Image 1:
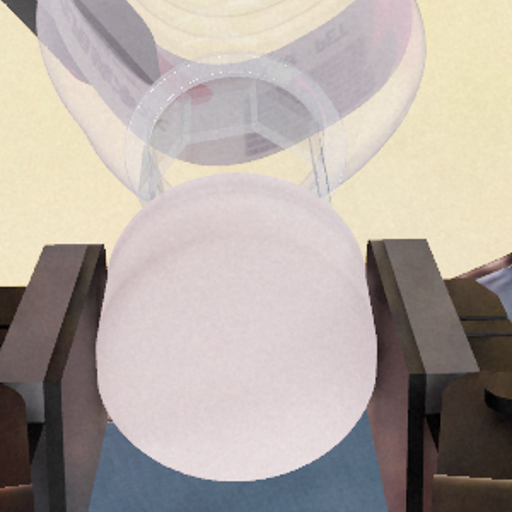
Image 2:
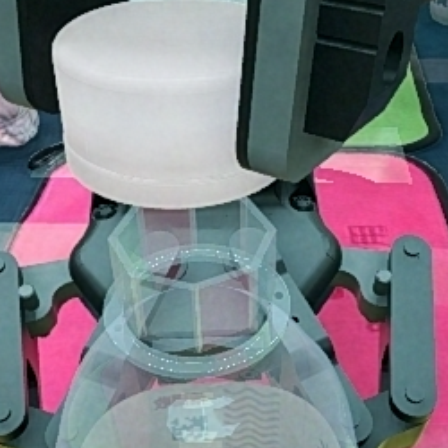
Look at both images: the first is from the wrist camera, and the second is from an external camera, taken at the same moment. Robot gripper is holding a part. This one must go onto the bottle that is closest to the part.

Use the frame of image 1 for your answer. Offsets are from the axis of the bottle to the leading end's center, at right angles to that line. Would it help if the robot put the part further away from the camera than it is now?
No

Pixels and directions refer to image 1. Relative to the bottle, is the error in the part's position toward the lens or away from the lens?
Away from the lens

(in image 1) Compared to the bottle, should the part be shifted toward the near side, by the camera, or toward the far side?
Toward the near side, 1.5 mm.

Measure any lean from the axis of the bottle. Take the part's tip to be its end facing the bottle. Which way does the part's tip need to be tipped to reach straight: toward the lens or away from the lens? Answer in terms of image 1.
Toward the lens, by 3°.

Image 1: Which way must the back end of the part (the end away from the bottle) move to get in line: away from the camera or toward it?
Away from the camera

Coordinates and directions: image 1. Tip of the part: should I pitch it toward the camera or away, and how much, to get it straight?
Toward, 3°
